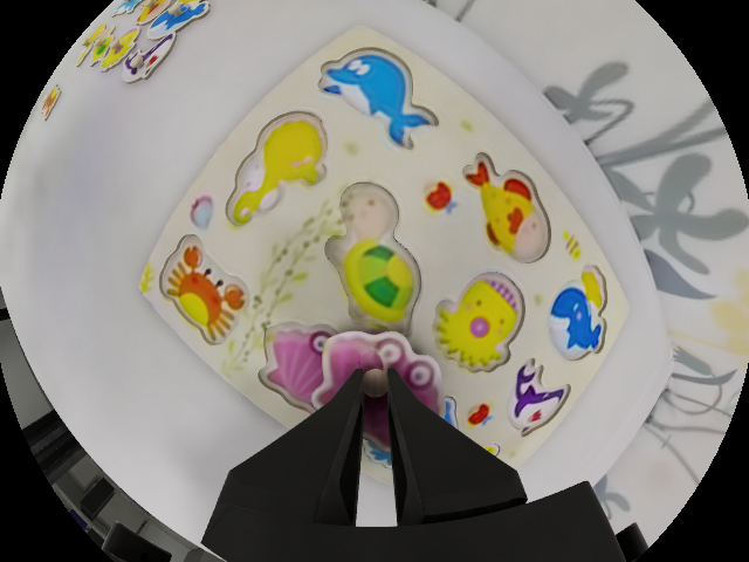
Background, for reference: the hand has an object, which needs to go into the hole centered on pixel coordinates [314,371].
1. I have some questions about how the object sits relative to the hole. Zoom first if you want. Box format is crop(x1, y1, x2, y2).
crop(170, 180, 550, 560)
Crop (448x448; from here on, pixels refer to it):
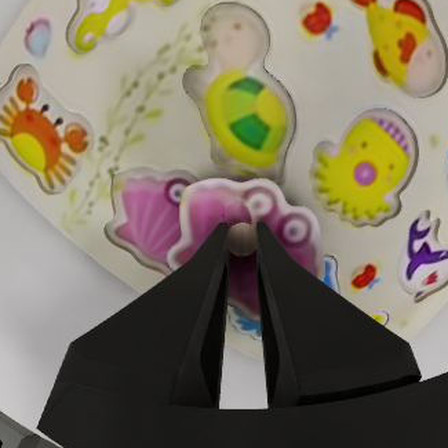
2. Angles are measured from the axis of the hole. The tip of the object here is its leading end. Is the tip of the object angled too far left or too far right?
Too far right
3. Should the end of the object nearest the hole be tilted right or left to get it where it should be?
left
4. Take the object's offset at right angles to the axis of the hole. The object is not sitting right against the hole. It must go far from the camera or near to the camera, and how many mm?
Far from the camera, by 4 mm.
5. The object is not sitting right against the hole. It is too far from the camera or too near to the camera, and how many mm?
Too near to the camera, by 4 mm.
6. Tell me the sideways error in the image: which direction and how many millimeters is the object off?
Right, 33 mm
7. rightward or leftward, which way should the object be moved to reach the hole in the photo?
leftward
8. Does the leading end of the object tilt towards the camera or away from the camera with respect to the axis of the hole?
Away
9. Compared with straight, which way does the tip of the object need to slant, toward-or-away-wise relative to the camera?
Toward the camera
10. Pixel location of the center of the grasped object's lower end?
[247, 245]
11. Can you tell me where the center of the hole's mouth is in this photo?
[170, 226]
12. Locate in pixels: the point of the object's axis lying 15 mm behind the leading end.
[248, 250]
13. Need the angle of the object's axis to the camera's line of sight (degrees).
8°
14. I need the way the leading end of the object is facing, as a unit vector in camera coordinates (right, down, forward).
[-0.01, 0.26, 0.96]
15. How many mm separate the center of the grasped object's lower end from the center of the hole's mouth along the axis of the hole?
20 mm
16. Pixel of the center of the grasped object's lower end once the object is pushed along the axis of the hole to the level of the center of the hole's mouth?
[243, 224]
